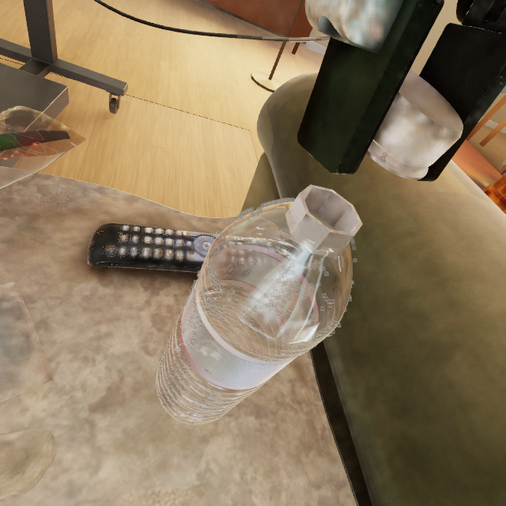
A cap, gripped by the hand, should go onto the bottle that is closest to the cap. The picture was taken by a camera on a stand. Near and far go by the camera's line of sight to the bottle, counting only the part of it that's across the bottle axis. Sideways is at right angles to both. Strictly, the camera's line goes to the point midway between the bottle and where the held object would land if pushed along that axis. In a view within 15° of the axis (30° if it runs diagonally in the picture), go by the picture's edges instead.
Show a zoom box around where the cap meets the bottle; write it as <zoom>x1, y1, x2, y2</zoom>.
<zoom>220, 20, 490, 290</zoom>
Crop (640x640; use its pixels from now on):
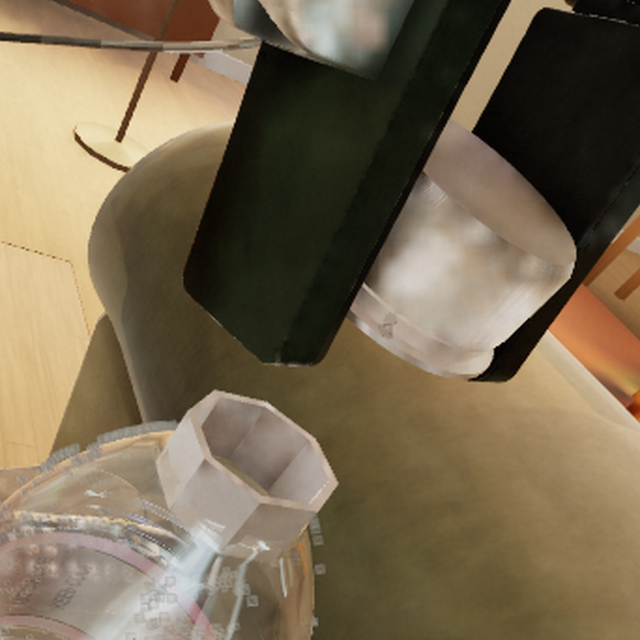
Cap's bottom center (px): [388, 285]
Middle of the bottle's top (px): [263, 448]
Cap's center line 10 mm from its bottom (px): [455, 213]
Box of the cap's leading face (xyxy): [284, 198, 486, 381]
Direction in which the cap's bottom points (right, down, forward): [-0.42, 0.51, 0.75]
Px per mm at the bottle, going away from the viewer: 3.6
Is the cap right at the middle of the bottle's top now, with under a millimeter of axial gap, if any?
No
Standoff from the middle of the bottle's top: 27.1 mm
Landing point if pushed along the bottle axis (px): [265, 446]
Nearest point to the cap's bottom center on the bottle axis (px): [387, 286]
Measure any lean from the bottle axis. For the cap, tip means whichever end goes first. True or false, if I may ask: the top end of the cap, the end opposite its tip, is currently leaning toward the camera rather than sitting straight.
True
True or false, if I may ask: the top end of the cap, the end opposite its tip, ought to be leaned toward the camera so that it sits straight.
False
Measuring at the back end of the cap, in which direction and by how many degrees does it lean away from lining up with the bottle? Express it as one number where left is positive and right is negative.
-7°
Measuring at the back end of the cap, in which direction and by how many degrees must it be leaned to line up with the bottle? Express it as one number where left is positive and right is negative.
+7°
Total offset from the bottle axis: 0.7 mm
